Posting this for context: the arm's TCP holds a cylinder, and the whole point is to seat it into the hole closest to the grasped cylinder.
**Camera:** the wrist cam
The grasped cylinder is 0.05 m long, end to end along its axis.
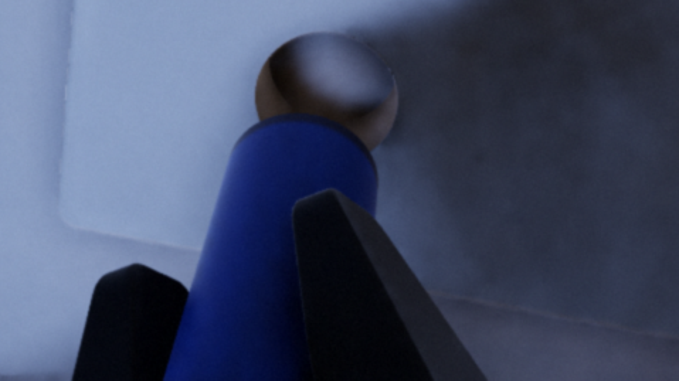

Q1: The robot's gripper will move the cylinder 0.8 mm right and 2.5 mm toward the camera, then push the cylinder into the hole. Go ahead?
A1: Not yet. Swing the cylinder's tail end 8° toward the camera, pivoting on its leading end. Then make that move, and guide it straight in.
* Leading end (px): x=302, y=176
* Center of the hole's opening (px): x=325, y=99
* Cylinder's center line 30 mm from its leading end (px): x=264, y=364
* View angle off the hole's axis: 22°
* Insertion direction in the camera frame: [0.17, -0.34, 0.93]
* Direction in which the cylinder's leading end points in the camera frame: [0.18, -0.47, 0.87]
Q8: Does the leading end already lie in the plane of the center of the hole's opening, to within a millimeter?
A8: No
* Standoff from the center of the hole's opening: 17.0 mm
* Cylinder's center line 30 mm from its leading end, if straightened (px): x=269, y=324
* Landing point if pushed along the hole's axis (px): x=315, y=117
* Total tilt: 8°
